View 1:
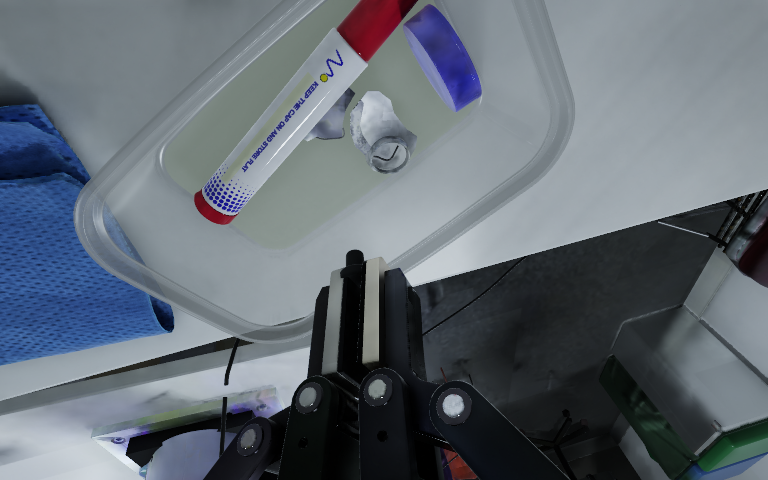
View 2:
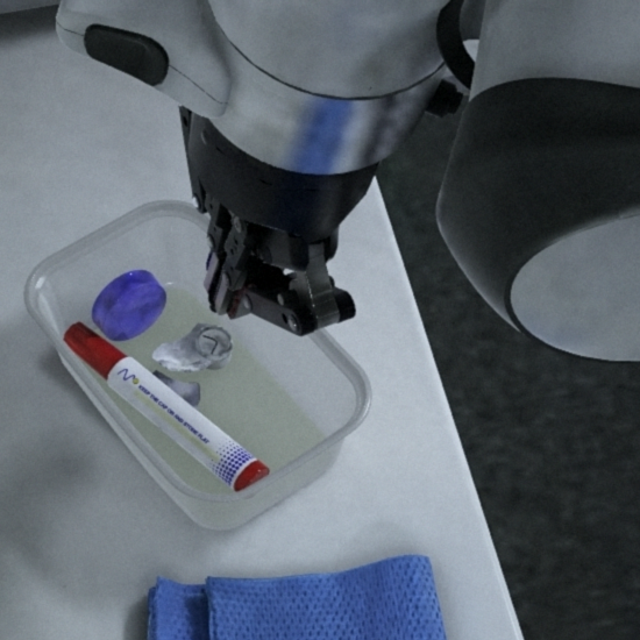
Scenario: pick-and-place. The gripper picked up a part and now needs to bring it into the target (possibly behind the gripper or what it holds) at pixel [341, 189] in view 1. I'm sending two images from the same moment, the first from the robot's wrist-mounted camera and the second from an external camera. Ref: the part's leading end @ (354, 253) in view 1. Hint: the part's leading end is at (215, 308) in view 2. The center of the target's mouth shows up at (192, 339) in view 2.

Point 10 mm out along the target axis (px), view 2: (192, 327)
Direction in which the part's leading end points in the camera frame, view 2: [-0.18, 0.42, 0.89]
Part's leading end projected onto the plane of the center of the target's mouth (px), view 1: (344, 214)
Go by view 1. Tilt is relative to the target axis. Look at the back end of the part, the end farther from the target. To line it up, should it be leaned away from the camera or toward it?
Toward it
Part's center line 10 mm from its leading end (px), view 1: (355, 278)
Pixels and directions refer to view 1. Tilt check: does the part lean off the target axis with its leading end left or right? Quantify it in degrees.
9° right
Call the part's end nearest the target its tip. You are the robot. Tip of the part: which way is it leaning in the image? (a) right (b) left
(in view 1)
a
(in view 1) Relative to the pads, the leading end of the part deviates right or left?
Left
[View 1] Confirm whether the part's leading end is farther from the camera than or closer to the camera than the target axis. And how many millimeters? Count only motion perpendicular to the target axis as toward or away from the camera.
11 mm farther
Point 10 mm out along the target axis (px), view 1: (345, 204)
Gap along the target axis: 23 mm
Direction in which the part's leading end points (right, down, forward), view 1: [-0.09, -0.78, 0.62]
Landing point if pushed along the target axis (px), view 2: (216, 338)
